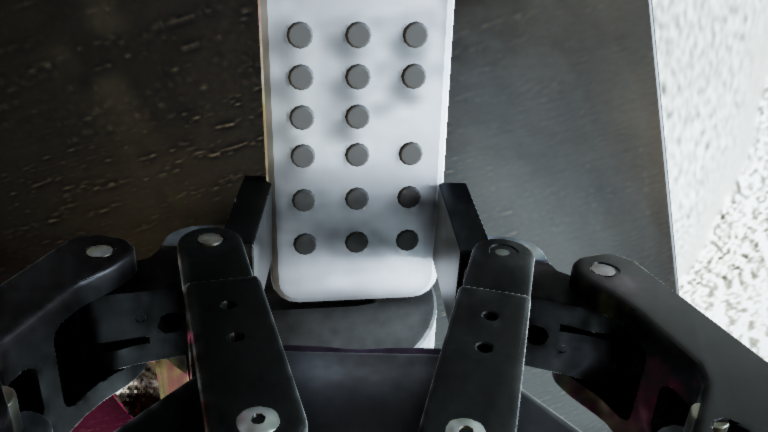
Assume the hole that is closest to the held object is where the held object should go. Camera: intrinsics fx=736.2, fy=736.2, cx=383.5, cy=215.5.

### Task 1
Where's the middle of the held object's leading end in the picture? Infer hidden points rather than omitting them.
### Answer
(354, 292)

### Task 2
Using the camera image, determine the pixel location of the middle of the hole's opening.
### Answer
(295, 296)

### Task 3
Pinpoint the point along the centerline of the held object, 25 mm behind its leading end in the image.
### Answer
(354, 208)

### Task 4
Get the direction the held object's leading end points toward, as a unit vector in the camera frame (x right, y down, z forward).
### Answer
[-0.02, 0.91, 0.42]

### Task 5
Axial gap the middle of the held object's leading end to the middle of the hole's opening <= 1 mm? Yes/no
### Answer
Yes

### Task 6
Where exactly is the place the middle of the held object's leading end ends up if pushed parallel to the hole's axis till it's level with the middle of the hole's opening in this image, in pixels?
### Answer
(354, 295)

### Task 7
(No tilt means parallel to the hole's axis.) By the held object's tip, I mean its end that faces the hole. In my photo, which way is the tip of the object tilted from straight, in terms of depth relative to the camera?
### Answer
Toward the camera

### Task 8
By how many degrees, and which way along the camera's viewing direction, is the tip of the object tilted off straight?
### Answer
4° toward the camera

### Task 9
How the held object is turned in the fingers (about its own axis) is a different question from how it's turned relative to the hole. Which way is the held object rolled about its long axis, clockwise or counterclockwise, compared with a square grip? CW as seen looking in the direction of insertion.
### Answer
Counterclockwise

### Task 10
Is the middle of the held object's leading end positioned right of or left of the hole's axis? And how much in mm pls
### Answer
15.9 mm right

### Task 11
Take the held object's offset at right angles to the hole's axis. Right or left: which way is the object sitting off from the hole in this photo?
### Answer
right
